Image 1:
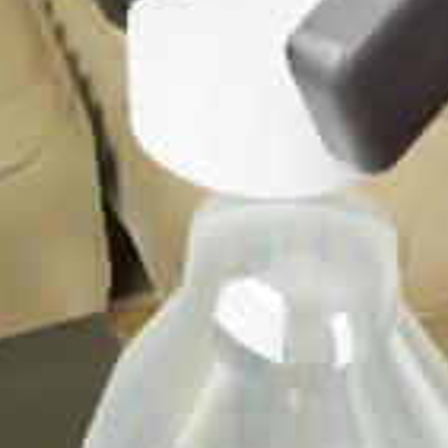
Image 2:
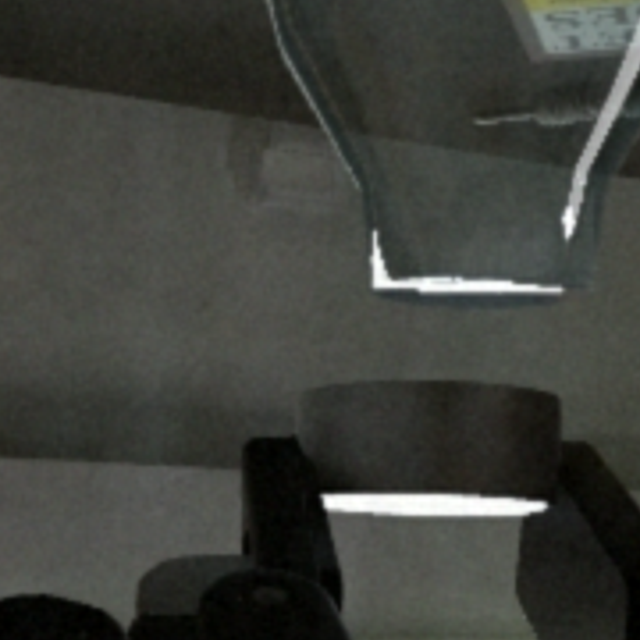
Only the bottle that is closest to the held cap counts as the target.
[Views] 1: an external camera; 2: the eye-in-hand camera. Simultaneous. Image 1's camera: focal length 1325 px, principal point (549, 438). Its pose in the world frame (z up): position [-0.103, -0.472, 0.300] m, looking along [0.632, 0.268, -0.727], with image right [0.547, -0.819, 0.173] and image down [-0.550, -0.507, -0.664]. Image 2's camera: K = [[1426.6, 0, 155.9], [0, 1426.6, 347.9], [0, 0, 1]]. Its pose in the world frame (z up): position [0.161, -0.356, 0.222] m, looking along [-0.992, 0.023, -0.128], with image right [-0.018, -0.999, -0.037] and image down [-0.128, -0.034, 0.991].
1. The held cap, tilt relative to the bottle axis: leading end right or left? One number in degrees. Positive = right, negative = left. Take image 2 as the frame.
0

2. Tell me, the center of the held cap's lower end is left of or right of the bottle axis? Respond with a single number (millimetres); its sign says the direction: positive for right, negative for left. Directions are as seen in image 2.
-6

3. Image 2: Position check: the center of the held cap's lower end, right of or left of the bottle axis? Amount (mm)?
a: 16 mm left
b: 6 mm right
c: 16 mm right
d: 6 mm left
d

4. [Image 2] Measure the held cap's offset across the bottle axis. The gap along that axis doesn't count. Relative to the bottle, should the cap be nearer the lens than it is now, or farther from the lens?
Farther

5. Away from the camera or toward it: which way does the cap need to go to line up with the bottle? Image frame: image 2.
away

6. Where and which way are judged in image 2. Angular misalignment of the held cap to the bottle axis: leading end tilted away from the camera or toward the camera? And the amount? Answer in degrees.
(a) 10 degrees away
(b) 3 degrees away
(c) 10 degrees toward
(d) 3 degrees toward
b

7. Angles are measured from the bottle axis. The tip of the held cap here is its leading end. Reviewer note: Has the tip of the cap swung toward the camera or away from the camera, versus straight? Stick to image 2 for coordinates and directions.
The tip has swung 3° away from the camera.
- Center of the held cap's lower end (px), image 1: (262, 123)
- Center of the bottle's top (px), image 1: (295, 235)
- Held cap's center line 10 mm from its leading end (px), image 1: (266, 47)
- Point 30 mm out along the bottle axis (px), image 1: (304, 18)
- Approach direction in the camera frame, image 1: [-0.17, 0.66, 0.73]
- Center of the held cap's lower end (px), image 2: (426, 400)
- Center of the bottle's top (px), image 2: (480, 291)
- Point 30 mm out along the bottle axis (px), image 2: (478, 552)
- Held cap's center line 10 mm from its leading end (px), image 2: (426, 488)
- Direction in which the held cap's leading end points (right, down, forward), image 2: [0.04, -0.98, 0.18]
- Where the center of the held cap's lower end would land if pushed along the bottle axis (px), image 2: (428, 288)
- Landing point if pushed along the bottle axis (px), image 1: (260, 209)

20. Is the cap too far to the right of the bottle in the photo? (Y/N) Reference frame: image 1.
N

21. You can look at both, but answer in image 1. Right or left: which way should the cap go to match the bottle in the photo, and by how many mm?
Right, 4 mm
